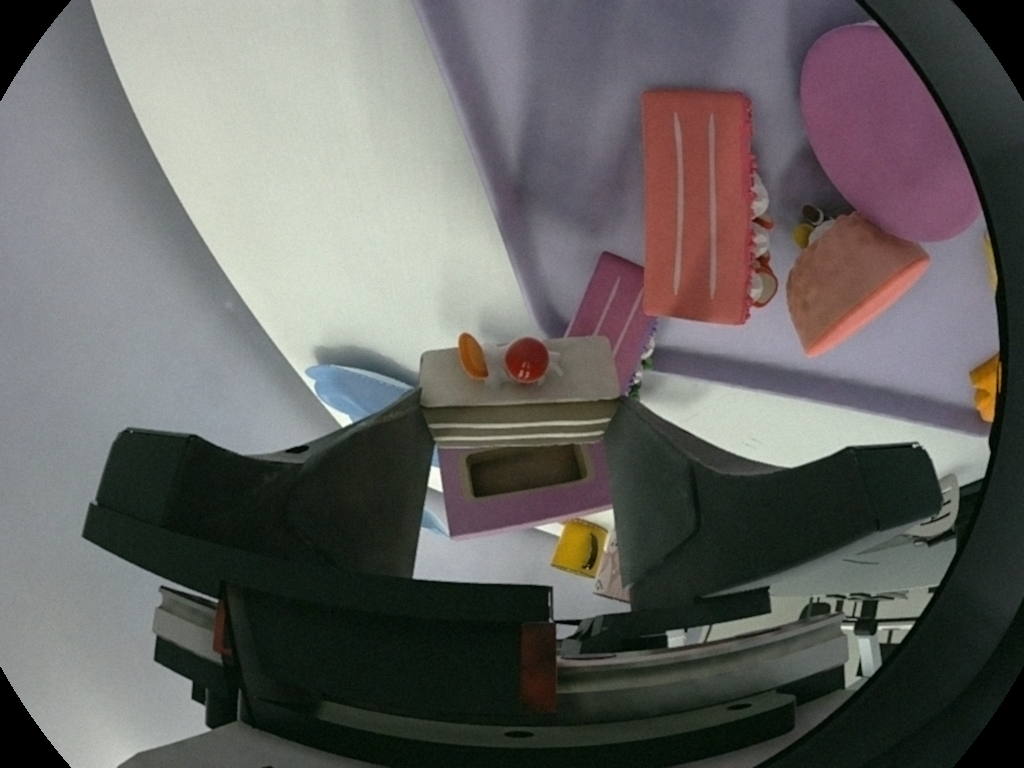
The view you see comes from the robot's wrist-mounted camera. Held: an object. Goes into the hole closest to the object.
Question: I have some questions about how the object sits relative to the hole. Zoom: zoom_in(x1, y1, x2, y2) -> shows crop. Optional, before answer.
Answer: zoom_in(410, 300, 670, 560)
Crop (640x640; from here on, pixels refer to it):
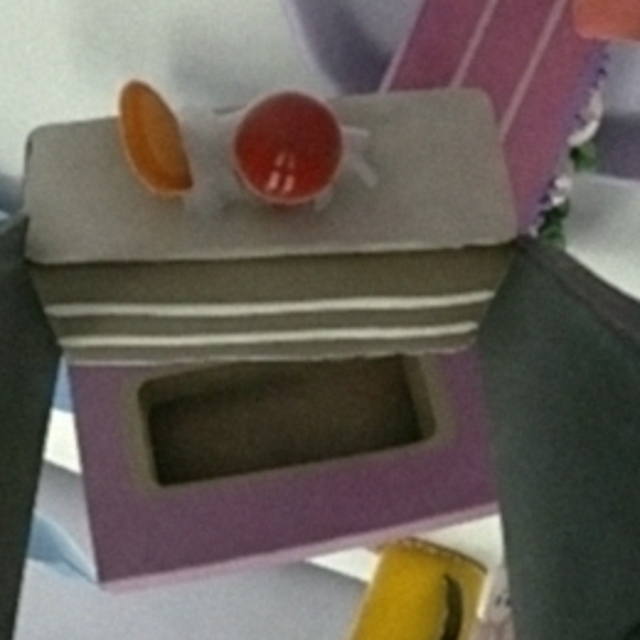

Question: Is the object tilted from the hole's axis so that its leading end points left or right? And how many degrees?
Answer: Left, 1.4°

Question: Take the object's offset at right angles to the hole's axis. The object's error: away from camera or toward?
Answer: Toward the camera.

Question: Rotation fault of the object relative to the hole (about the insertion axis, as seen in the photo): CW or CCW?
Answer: CW

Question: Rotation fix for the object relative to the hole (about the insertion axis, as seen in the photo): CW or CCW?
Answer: CCW

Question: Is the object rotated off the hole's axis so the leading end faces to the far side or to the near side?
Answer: Near side

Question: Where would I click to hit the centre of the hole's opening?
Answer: (285,409)

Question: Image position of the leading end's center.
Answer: (261,290)

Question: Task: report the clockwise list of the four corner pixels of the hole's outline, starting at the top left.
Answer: (133,377), (409,323), (440,437), (152,495)

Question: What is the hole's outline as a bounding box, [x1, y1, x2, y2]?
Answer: [133, 323, 440, 495]

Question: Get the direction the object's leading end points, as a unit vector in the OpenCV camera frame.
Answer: [-0.01, 0.51, 0.86]

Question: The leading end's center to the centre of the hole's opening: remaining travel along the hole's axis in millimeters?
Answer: 75.4 mm

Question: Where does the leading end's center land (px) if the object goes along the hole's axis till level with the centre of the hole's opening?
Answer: (264,415)
